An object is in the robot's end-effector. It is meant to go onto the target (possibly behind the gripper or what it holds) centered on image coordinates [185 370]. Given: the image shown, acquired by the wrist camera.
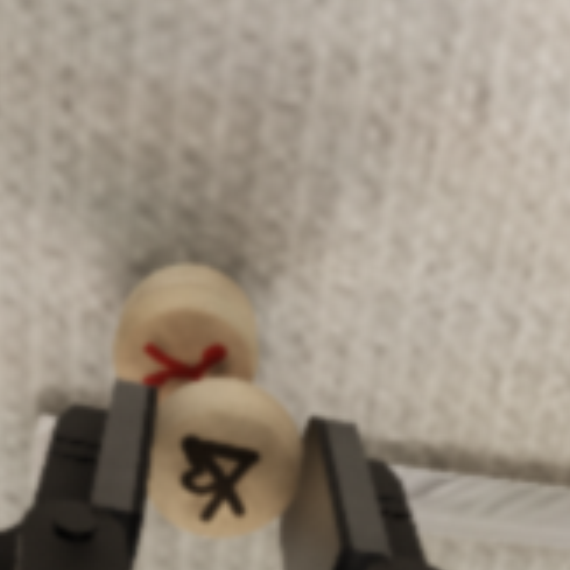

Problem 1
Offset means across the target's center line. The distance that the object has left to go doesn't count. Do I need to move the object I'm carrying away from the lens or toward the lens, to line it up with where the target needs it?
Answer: I need to move it toward the lens.
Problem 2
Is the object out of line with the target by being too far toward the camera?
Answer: No
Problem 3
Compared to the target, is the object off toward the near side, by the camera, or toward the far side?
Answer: Toward the far side, 4 mm.
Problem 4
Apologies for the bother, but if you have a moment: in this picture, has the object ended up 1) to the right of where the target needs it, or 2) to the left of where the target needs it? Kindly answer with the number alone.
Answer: 1
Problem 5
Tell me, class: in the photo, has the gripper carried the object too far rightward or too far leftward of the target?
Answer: It has carried it too far rightward.
